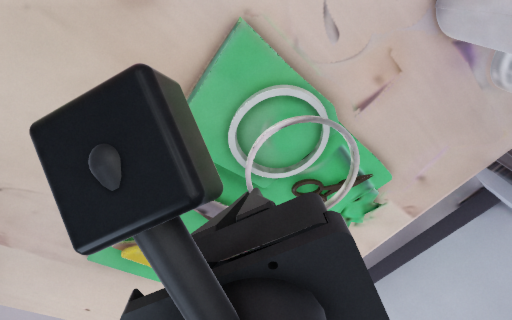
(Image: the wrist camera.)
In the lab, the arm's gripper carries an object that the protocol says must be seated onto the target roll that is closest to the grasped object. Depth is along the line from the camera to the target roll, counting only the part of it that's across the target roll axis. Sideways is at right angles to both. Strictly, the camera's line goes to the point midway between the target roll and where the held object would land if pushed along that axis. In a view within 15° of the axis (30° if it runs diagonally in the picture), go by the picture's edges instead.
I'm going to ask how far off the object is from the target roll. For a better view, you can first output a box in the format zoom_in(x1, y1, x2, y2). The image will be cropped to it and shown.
zoom_in(190, 40, 390, 240)
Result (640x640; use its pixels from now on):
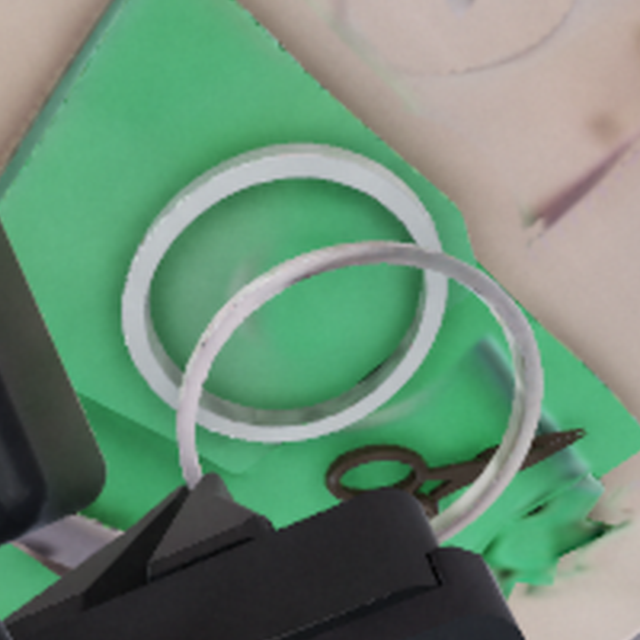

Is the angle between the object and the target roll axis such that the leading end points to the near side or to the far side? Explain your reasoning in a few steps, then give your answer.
Leading end at x=354, y=418
10 mm back along its center line: x=363, y=438
If it were straight, that would be at x=365, y=444
The difference has a component of 5.7 px to the near side
At about 3.4 px/mm, that's 5.7 / 3.4 = 1.7 mm
Its back end leans asin(1.7 / 10) = 10° that way, so its leading end points to the far side
=> Far side

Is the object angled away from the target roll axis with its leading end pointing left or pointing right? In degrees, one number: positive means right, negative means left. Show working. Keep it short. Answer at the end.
Leading end at x=354, y=418
10 mm back along its center line: x=363, y=438
If it were straight, that would be at x=365, y=444
The difference has a component of 0.6 px left
At about 4.51 px/mm, that's 0.6 / 4.51 = 0.1 mm
Its back end leans asin(0.1 / 10) = 1° that way, so its leading end points right
=> 1

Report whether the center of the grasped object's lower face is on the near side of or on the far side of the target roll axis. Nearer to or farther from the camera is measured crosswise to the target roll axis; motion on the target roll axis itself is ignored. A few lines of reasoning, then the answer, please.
Leading end at x=354, y=418, target roll at x=287, y=314
Gap along the axis ≈ 39.0 mm
Pushed straight on, it lands at x=316, y=334
Its miss has a component of 30.3 px to the far side
Scale that way ≈ 3.15 px/mm
Offset = 30.3 / 3.15 = 9.6 mm
=> Far side
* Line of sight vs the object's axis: 30°
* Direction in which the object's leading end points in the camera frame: [-0.05, -0.42, 0.90]
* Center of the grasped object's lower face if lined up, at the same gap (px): x=321, y=396
